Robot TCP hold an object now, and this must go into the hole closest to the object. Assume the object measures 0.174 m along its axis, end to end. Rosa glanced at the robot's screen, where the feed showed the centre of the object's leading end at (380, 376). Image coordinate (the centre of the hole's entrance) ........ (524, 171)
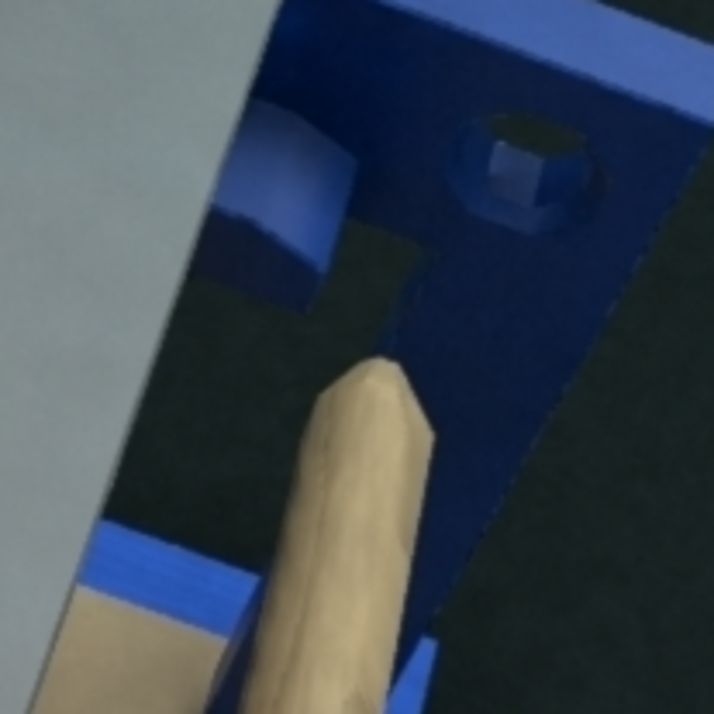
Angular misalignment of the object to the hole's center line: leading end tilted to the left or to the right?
Left
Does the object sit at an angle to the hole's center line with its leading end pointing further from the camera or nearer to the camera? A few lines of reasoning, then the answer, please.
If it were straight, the object would be seen about 52° from end-on
It's seen about 40° from end-on
Its tail end leans 52 - 40 = 12° nearer to the camera, so its leading end points further from the camera
Answer: Further
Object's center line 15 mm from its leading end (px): (349, 525)
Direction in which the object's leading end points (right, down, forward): [0.13, -0.51, 0.85]
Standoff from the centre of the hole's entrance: 22.2 mm
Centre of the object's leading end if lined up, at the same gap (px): (465, 407)
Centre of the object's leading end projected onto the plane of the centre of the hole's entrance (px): (446, 142)
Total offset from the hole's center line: 6.1 mm
